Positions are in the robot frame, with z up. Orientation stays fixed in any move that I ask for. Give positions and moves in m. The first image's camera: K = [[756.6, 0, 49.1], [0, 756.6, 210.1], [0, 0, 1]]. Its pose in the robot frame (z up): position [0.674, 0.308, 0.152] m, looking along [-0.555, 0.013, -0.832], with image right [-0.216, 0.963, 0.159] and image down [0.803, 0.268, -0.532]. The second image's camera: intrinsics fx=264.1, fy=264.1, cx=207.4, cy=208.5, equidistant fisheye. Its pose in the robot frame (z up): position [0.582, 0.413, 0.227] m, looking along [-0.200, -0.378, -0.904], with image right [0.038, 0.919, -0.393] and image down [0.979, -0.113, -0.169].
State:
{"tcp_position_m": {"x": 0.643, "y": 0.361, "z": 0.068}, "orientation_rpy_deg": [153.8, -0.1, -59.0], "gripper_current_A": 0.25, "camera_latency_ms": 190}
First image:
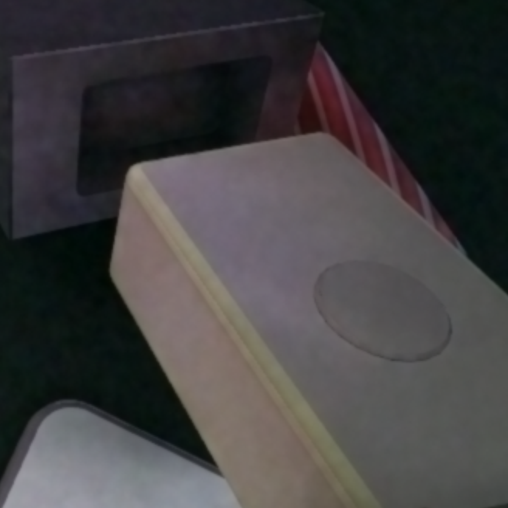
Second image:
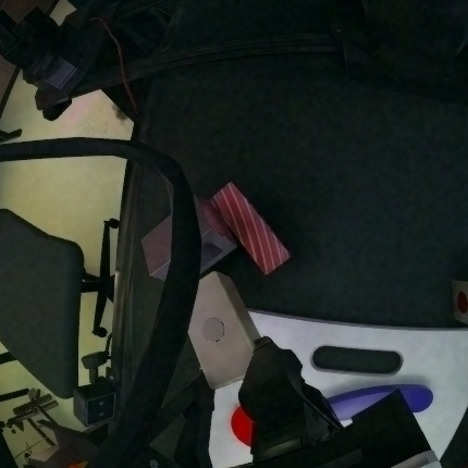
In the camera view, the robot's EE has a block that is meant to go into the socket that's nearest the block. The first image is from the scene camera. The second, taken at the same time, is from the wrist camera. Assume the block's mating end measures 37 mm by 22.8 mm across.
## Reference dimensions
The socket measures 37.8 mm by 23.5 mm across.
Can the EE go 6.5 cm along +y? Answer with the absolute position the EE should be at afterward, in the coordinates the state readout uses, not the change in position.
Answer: {"x": 0.643, "y": 0.426, "z": 0.068}
